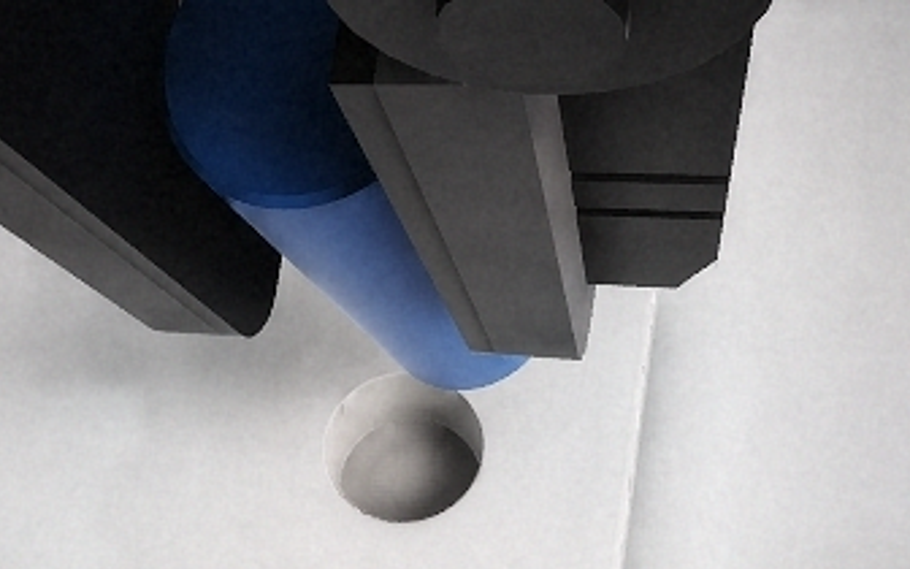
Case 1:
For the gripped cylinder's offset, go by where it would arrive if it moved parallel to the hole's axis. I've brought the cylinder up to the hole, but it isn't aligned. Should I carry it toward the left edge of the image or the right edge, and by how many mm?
The left edge, 7.5 mm
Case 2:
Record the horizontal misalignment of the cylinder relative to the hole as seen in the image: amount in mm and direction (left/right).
7.5 mm right
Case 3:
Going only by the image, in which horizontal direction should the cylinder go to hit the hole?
Leftward
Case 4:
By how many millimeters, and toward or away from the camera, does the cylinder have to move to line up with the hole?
5.7 mm toward the camera.
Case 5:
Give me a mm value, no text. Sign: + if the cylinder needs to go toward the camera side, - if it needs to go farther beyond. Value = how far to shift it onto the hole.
5.7
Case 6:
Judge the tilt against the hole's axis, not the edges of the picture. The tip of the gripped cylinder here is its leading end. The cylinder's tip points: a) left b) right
b
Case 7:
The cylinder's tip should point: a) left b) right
a
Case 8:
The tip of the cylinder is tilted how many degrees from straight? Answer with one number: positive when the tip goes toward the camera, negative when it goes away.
-11°
